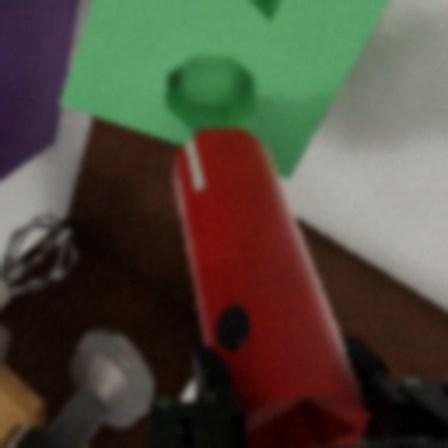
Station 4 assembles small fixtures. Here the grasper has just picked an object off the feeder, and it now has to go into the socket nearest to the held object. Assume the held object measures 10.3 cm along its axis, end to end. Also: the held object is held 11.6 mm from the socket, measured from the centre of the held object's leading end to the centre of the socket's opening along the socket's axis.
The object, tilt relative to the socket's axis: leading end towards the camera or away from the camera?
Towards
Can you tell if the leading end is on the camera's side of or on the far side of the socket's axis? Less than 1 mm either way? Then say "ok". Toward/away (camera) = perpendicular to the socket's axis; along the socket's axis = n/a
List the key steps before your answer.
Leading end at (211, 134), socket at (210, 94)
Gap along the axis ≈ 11.6 mm
Pushed straight in, it lands at (211, 115)
Its miss has a component of 21.0 px away from the camera
Scale that way ≈ 2.05 px/mm
Offset = 21.0 / 2.05 = 10.2 mm
=> Far side
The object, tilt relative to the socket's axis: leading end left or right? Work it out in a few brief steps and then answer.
Leading end at (211, 134)
50 mm back along its center line: (243, 246)
If it were straight, that would be at (214, 238)
The difference has a component of 29.1 px right
At about 3.19 px/mm, that's 29.1 / 3.19 = 9.1 mm
Its back end leans asin(9.1 / 50) = 10° that way, so its leading end points left
=> Left
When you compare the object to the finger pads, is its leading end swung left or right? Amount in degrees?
0 deg
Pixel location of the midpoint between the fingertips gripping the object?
(278, 377)
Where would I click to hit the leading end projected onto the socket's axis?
(211, 112)
